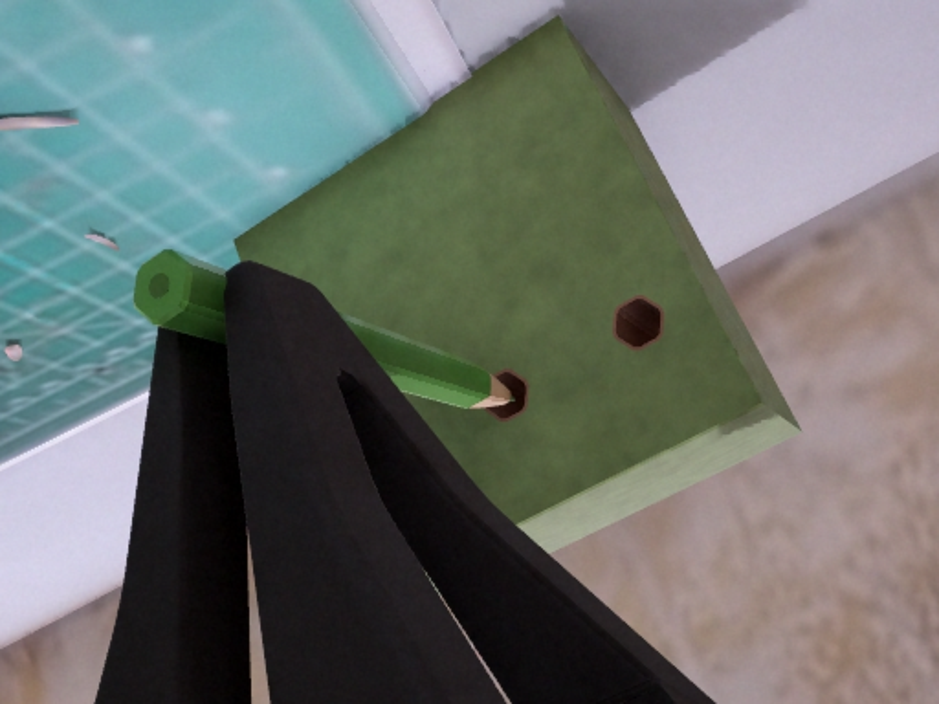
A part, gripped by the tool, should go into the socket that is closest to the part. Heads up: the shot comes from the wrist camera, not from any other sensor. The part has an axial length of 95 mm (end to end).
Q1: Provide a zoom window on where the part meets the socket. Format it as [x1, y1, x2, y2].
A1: [430, 330, 620, 520]
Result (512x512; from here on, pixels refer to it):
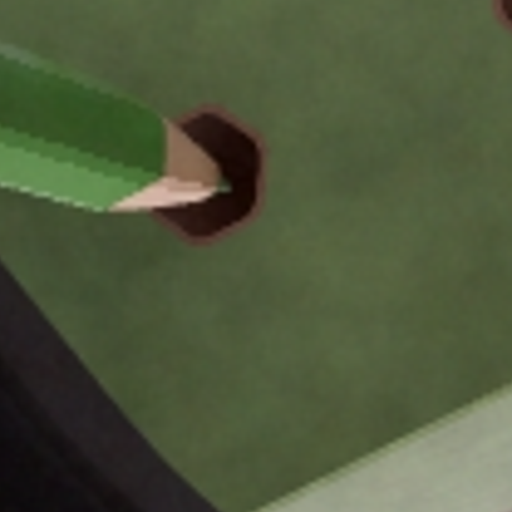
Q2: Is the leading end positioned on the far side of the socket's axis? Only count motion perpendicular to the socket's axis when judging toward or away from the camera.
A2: No
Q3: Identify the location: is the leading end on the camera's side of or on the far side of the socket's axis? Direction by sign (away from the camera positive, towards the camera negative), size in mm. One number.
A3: -5
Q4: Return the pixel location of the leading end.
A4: (228, 186)
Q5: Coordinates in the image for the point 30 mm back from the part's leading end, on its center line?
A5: (38, 125)
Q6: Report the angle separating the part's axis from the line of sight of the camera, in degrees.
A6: 23 degrees
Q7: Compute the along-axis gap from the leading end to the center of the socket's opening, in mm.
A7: 7 mm
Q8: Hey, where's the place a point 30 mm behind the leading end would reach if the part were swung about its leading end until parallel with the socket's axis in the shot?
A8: (33, 124)
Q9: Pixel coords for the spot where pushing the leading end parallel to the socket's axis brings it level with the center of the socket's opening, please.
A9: (265, 198)
